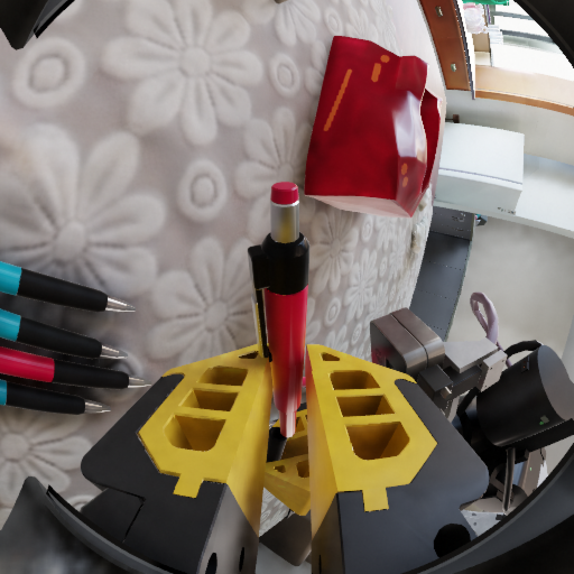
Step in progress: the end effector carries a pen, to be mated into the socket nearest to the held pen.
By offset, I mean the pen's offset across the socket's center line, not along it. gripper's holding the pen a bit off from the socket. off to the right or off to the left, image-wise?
to the right

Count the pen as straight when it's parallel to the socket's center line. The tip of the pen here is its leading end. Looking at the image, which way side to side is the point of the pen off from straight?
Right

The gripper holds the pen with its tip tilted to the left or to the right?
The tip is tilted to the right.

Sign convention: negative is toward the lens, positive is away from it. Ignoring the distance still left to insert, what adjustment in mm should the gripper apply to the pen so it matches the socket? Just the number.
1.9

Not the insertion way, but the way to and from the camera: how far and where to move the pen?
1.9 mm farther from the camera

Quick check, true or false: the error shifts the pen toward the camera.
True

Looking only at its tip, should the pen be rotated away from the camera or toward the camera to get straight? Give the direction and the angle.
Toward the camera, 21°
